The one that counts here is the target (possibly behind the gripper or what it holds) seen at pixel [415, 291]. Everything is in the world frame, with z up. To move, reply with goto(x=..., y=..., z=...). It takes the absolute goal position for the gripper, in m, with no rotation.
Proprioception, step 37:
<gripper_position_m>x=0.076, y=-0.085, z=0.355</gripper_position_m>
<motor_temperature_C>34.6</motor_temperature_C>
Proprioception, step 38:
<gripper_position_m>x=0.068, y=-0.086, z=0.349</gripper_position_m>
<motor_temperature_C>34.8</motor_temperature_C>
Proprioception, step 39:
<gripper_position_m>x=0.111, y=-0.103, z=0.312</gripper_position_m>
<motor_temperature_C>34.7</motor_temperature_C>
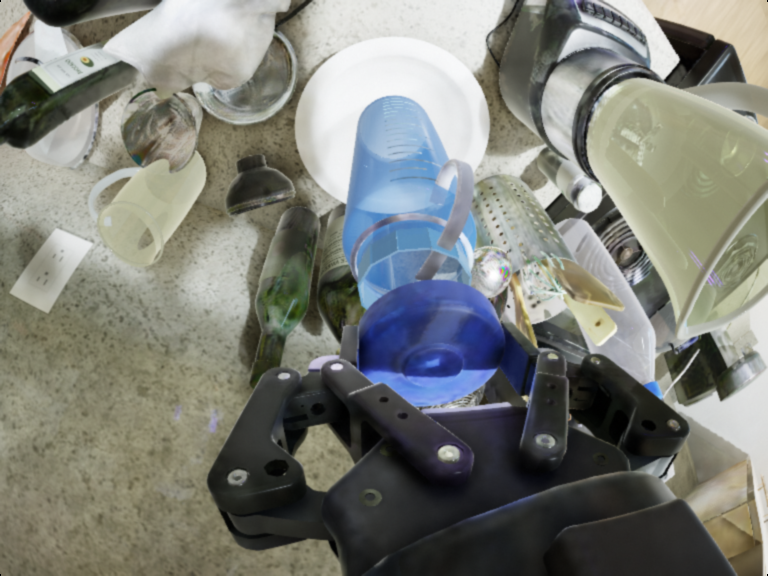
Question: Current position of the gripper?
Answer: x=0.111, y=-0.103, z=0.312
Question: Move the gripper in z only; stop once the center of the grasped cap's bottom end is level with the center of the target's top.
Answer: goto(x=0.111, y=-0.103, z=0.279)
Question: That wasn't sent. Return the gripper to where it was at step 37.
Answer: goto(x=0.076, y=-0.085, z=0.355)
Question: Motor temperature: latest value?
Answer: 34.7 C
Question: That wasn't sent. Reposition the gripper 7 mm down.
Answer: goto(x=0.111, y=-0.103, z=0.305)
